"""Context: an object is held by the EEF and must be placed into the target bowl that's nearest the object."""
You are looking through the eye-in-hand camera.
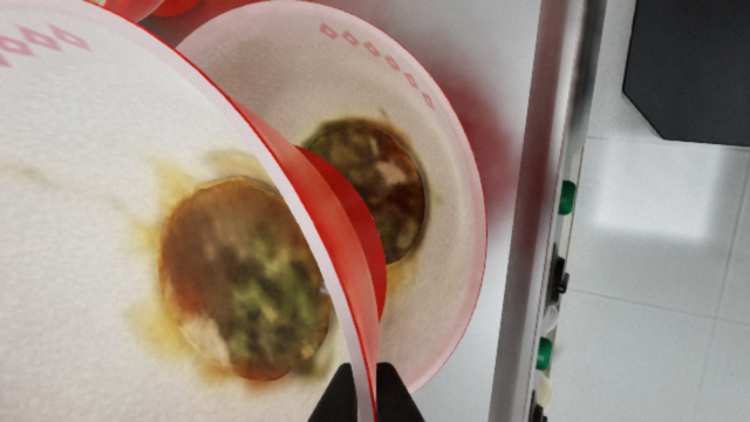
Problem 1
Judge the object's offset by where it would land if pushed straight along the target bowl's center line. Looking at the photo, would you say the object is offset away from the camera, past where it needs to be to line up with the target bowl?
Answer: Yes
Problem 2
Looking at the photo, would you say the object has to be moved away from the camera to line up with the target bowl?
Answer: No
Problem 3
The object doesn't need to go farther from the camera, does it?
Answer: No, it doesn't.
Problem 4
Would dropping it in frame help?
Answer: No
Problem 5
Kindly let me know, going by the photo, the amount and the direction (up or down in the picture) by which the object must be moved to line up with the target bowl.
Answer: Up, 15.8 mm
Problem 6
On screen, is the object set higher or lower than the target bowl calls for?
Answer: lower
